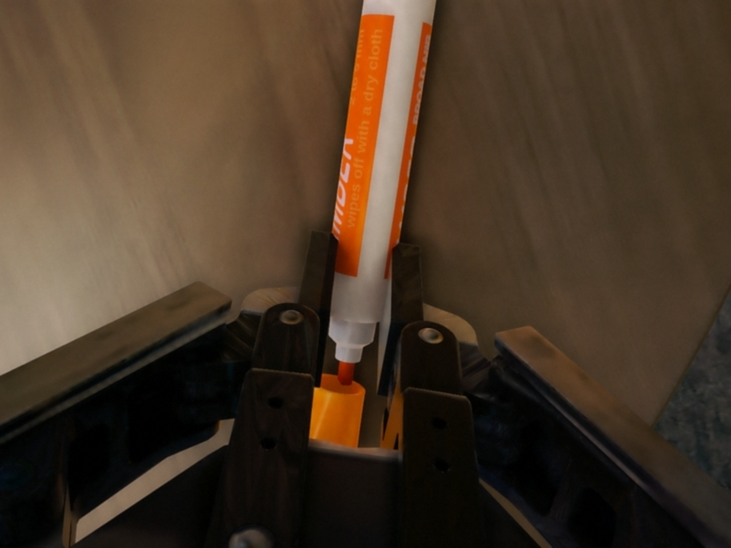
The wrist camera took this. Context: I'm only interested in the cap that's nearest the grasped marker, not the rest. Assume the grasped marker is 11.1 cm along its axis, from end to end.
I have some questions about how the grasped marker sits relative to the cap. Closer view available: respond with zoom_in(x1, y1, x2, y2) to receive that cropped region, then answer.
zoom_in(270, 250, 430, 410)
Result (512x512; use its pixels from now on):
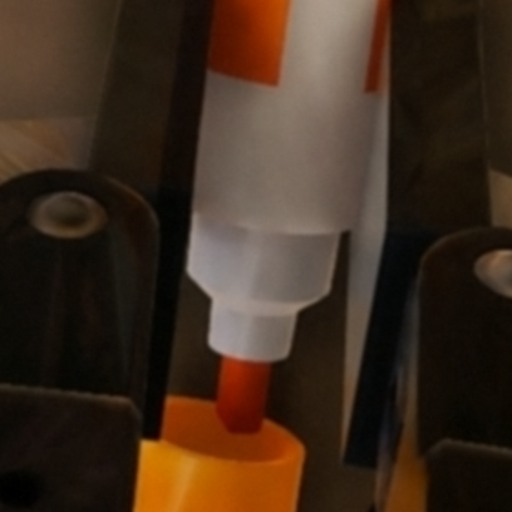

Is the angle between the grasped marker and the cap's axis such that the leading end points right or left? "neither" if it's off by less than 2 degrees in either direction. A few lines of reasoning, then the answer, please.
Leading end at (237, 426)
30 mm back along its center line: (287, 81)
If it were straight, that would be at (320, 84)
The difference has a component of 32.8 px left
At about 12.19 px/mm, that's 32.8 / 12.19 = 2.7 mm
Its rear end leans asin(2.7 / 30) = 5° that way, so its leading end points right
=> Right

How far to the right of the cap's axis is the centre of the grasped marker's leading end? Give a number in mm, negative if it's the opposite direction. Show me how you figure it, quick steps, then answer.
Leading end at (237, 426), cap at (214, 429)
Gap along the axis ≈ 0.6 mm
Pushed straight in, it lands at (235, 432)
Its miss has a component of 21.2 px right
Scale that way ≈ 11.87 px/mm
Offset = 21.2 / 11.87 = 1.8 mm
=> +1.8

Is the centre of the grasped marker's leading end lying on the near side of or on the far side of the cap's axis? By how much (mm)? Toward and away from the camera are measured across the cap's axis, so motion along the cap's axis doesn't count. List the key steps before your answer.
Leading end at (237, 426), cap at (214, 429)
Gap along the axis ≈ 0.6 mm
Pushed straight in, it lands at (235, 432)
Its miss has a component of 2.2 px to the far side
Scale that way ≈ 3.65 px/mm
Offset = 2.2 / 3.65 = 0.6 mm
=> 0.6 mm to the far side

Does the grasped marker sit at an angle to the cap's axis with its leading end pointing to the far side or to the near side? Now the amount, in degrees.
3 degrees to the far side

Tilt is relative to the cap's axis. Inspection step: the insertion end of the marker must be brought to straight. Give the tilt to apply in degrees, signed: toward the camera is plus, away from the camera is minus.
3°

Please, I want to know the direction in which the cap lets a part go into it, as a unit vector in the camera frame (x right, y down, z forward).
[-0.23, 0.96, 0.15]
